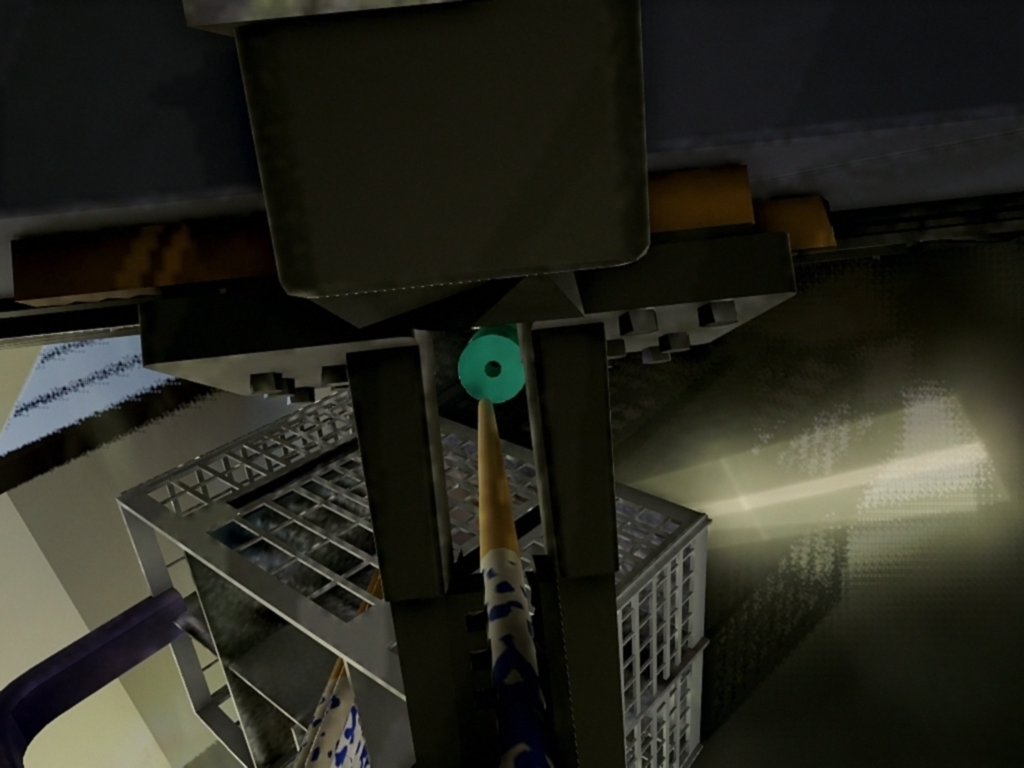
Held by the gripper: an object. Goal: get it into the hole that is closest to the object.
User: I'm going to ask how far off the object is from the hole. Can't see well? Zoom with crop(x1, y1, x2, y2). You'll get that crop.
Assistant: crop(430, 330, 540, 440)
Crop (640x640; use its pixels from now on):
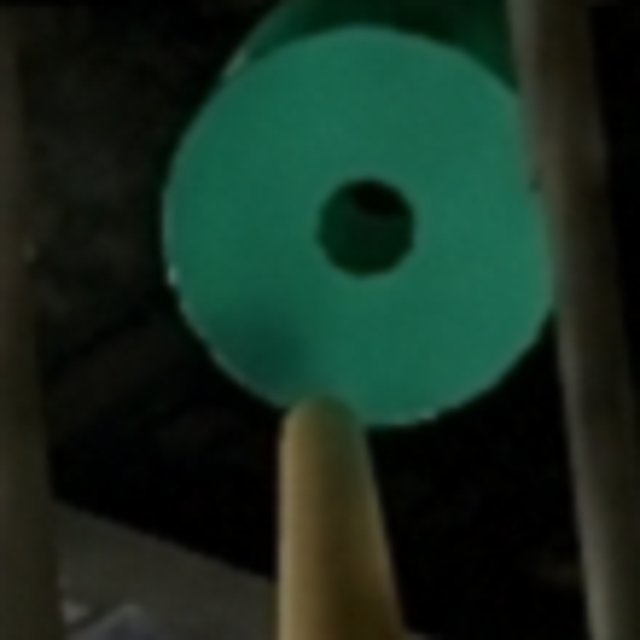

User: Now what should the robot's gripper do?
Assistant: Swing the object's back end 5° to the left, pivoting on its leading end. Shift the object 1.7 mm to the right and 9.6 mm toward the top of the picture. Then push it straight in.

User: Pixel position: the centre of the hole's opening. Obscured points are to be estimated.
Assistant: (365, 228)

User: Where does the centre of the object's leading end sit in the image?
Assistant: (322, 432)

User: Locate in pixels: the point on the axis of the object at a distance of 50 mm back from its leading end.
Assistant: (340, 629)

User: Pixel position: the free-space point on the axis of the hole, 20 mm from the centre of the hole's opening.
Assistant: (343, 285)

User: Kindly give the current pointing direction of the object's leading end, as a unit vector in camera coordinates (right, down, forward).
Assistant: [-0.05, -0.17, 0.98]

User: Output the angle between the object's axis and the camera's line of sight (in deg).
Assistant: 11°

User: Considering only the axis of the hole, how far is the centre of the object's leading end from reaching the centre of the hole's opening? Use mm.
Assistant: Can't tell exactly from nearly end-on: probably 0 to 21 mm. A look from the side would help.

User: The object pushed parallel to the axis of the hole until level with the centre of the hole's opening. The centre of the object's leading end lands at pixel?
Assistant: (339, 384)
